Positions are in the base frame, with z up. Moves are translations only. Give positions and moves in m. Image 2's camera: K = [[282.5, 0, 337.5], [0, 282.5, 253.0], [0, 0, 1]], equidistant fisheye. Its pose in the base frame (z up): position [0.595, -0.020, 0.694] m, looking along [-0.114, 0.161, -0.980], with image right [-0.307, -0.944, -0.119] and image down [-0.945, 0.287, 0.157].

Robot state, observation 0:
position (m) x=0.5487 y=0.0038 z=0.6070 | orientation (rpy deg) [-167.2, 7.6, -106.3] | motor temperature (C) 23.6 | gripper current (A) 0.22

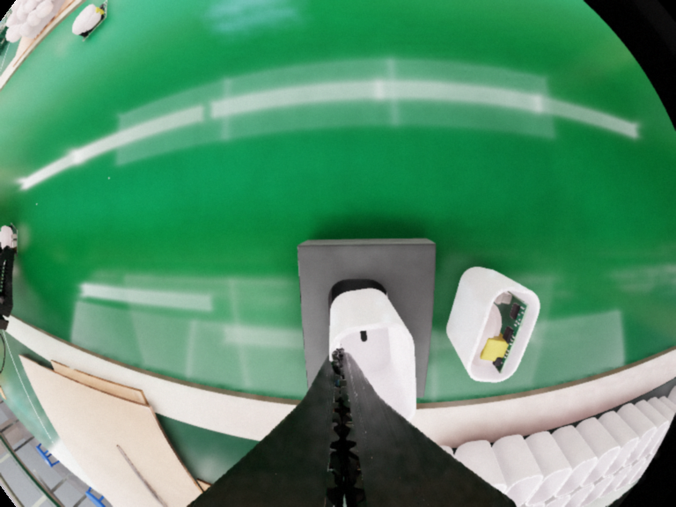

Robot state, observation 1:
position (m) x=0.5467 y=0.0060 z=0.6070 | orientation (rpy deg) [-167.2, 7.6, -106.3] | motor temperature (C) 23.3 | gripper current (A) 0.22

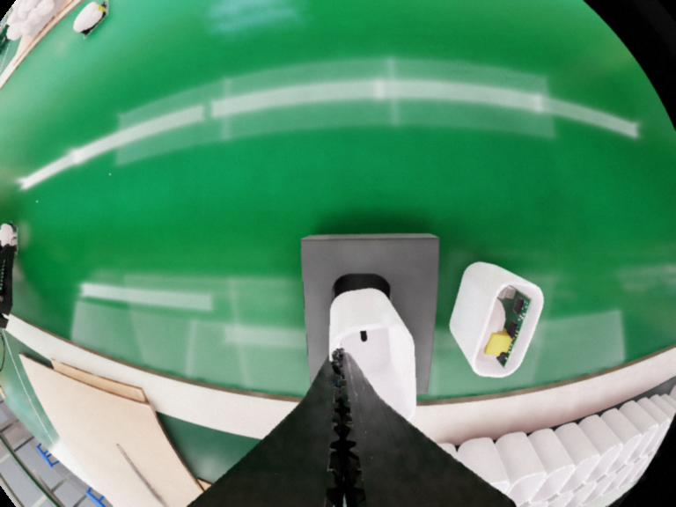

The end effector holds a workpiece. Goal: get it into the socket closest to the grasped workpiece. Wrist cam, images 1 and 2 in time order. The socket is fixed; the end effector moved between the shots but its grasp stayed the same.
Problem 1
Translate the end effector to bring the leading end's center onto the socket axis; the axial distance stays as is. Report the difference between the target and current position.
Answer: x=0.0058 y=-0.0005 z=0.0000
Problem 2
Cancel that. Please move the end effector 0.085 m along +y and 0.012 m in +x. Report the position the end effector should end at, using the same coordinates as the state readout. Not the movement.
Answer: x=0.5587 y=0.0910 z=0.6070
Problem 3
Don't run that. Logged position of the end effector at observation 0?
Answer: x=0.5487 y=0.0038 z=0.6070
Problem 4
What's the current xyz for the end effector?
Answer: x=0.5467 y=0.0060 z=0.6070
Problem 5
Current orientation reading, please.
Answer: [-167.2, 7.6, -106.3]
